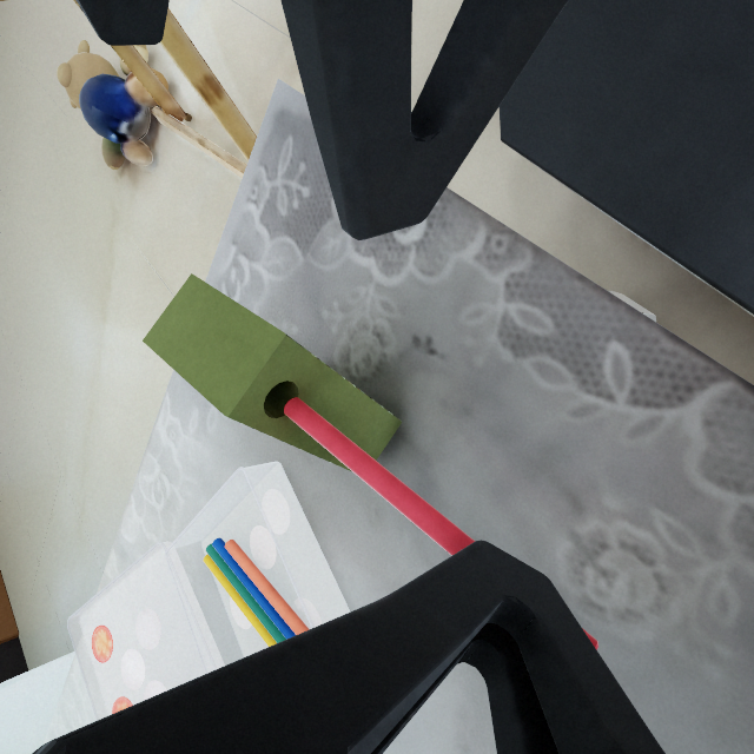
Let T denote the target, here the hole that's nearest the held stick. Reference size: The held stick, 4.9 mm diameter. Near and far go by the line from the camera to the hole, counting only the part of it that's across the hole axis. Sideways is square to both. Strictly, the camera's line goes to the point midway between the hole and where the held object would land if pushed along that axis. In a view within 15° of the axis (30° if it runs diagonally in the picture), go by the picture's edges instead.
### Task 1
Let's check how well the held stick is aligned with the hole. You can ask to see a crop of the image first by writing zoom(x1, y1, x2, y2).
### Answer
zoom(240, 340, 400, 500)
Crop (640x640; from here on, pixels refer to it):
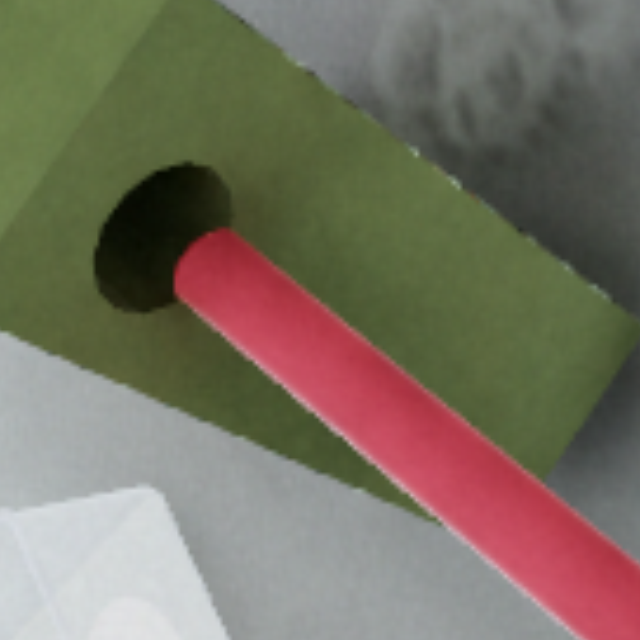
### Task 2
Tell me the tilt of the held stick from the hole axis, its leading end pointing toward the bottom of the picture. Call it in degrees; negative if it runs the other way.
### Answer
-1.7
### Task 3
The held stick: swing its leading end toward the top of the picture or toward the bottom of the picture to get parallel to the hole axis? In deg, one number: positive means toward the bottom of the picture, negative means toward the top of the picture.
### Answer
1.7
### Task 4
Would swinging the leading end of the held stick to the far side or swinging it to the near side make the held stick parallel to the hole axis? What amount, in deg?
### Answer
far side, 9.5 degrees
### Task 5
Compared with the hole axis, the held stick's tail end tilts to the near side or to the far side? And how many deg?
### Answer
far side, 9.5 degrees
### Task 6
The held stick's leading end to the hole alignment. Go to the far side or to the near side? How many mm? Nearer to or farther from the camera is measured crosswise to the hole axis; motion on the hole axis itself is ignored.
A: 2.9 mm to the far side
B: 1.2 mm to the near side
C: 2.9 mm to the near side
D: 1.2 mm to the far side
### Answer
C
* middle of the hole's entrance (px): (165,238)
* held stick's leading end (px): (201,260)
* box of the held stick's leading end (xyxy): [169, 224, 232, 295]
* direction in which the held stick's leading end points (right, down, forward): [-0.74, -0.52, 0.43]
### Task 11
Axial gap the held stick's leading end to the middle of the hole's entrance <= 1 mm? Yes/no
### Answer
yes
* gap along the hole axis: 0.6 mm
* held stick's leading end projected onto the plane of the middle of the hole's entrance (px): (194,255)
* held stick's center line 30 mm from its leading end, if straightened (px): (569,546)
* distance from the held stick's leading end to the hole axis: 2.9 mm
